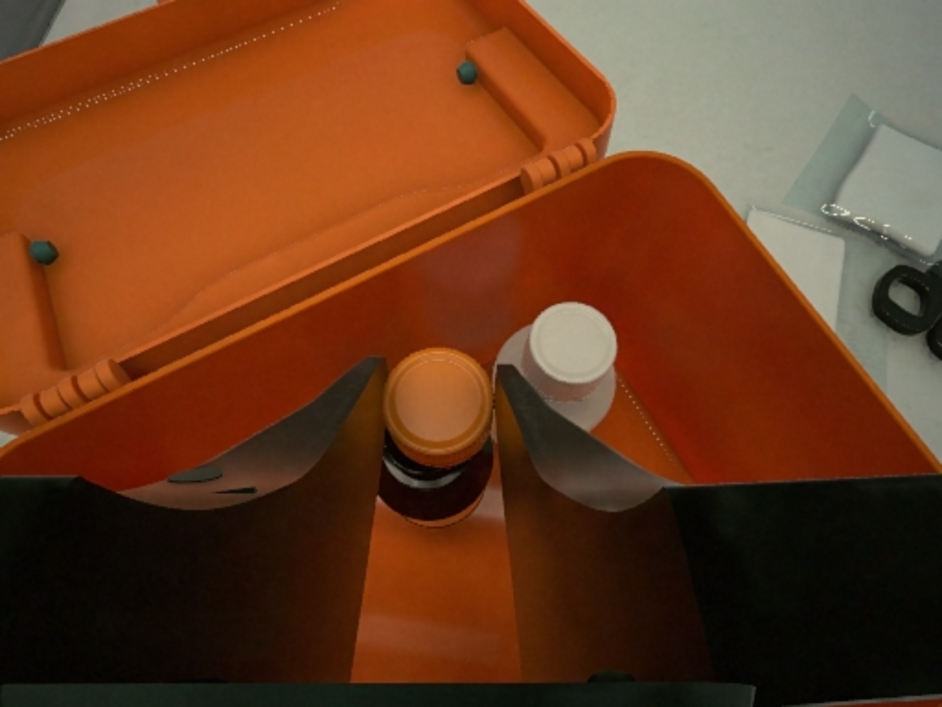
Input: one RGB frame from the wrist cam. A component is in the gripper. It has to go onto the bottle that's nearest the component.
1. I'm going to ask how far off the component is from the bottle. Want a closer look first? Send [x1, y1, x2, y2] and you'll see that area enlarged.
[380, 350, 570, 540]
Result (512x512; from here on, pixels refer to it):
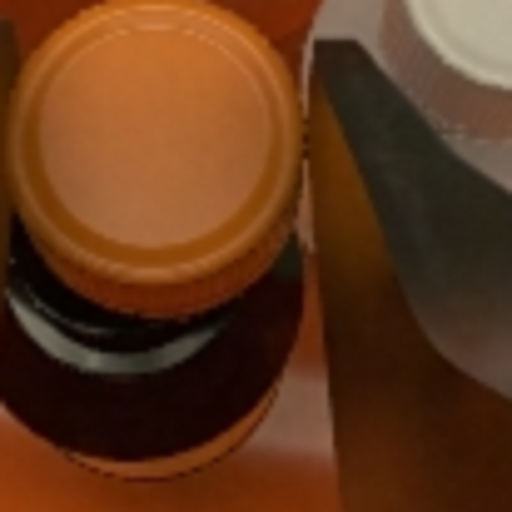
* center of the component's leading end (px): (160, 172)
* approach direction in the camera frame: [-0.02, 0.33, 0.94]

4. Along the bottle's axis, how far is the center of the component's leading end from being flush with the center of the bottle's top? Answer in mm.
Unclear from nearly end-on: probably 0 to 17 mm. A look from the side would settle it.
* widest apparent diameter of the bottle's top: 221 px
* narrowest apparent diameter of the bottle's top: 213 px
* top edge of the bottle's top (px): (119, 120)
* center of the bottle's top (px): (116, 227)
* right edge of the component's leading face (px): (302, 173)
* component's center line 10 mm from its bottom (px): (156, 150)

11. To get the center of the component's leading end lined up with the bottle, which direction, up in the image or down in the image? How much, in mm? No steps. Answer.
3.0 mm down

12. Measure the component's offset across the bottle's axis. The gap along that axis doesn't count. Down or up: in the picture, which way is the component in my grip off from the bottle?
up
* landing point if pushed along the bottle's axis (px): (164, 200)
